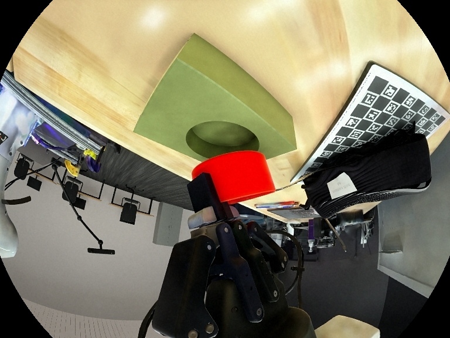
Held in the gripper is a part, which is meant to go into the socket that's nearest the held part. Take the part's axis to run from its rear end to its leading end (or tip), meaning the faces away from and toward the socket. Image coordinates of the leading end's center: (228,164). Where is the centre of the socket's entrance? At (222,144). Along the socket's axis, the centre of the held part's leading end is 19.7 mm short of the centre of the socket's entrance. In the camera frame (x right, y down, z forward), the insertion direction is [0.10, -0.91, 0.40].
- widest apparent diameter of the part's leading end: 73 px
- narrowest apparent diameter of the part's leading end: 21 px
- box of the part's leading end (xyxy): [191, 149, 263, 176]
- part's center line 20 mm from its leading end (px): (232,185)
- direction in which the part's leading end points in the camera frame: [-0.22, -0.94, 0.25]
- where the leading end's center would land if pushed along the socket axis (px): (229,147)

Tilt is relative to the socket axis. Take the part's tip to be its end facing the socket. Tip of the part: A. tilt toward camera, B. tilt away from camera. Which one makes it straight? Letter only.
B

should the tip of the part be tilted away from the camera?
yes

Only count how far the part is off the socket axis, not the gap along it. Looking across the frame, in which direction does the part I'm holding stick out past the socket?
To the right.

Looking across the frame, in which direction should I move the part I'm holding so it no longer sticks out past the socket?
To the left.

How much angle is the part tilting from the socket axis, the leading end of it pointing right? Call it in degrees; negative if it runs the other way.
-19

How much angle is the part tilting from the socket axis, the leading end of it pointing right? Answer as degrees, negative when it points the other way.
-19
